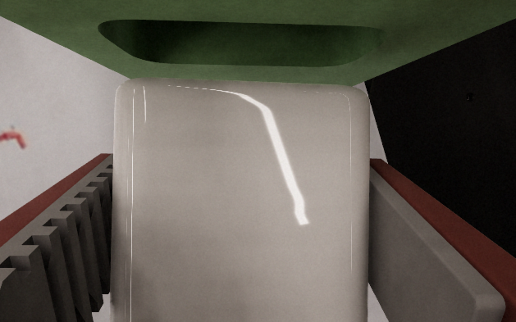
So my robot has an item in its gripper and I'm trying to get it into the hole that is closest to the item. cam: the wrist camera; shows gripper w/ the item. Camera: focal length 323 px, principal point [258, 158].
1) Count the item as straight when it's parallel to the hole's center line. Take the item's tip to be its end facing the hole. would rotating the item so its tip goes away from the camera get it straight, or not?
no
